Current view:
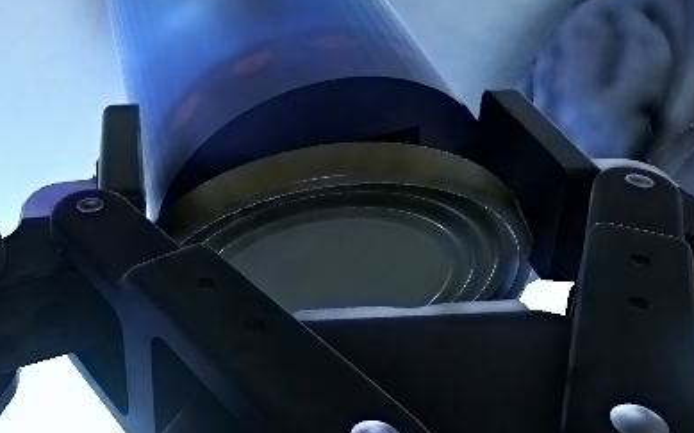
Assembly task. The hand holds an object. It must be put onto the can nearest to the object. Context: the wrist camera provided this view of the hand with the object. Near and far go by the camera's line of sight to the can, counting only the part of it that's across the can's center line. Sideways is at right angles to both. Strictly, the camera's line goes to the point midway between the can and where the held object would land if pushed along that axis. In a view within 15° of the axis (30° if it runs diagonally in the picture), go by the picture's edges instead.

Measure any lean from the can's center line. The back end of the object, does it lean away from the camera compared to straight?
Yes
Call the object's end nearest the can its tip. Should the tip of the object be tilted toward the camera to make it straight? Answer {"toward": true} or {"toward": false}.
{"toward": false}
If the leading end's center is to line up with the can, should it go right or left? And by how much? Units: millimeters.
4.2 mm right
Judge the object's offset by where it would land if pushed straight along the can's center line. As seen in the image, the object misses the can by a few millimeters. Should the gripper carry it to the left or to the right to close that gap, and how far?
To the right, 4.2 mm
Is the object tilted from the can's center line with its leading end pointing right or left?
right
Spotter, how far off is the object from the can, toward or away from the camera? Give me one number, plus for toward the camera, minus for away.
+4.5 mm
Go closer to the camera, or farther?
Farther.
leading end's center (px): (324, 268)
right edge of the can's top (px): (493, 154)
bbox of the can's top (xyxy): [155, 77, 494, 332]
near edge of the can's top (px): (277, 97)
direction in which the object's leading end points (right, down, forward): [-0.07, -0.73, 0.68]
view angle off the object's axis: 59°
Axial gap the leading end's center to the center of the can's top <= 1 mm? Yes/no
no
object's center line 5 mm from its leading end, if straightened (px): (332, 288)
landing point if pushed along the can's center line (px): (302, 215)
